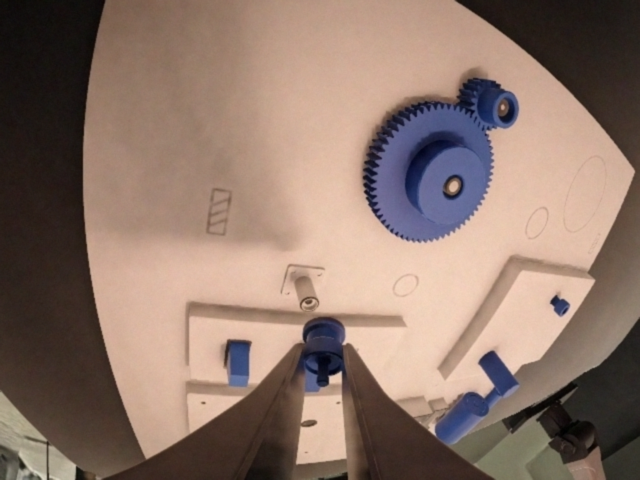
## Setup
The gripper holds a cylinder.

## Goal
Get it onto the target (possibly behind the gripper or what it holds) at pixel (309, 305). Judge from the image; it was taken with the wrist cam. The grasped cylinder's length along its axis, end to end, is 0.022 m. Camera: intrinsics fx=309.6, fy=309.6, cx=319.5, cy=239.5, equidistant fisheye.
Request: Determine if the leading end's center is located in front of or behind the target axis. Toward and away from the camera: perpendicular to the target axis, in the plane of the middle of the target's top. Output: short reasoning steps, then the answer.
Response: Leading end at (324, 330), target at (309, 305)
Gap along the axis ≈ 24.7 mm
Pushed straight on, it lands at (309, 287)
Its miss has a component of 17.1 px toward the viewer
Scale that way ≈ 1.79 px/mm
Offset = 17.1 / 1.79 = 9.6 mm
Answer: in front
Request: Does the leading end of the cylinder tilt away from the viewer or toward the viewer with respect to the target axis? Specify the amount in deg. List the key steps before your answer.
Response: If it were straight, the cylinder would be seen about 49° from end-on
It's seen about 46° from end-on
Its tail end leans 49 - 46 = 3° toward the viewer, so its leading end points away from the viewer
Answer: 3 degrees away
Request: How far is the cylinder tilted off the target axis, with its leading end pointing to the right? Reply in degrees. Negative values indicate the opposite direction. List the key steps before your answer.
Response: Leading end at (324, 330)
20 mm back along its center line: (322, 378)
If it were straight, that would be at (339, 377)
The difference has a component of 16.4 px to the left
At about 3.35 px/mm, that's 16.4 / 3.35 = 4.9 mm
Its tail end leans asin(4.9 / 20) = 14° that way, so its leading end points to the right
Answer: +14
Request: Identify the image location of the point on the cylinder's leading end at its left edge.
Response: (303, 333)
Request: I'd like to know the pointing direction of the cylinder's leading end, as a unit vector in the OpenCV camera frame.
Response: [0.03, -0.49, 0.87]
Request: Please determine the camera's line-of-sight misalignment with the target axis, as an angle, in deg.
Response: 43
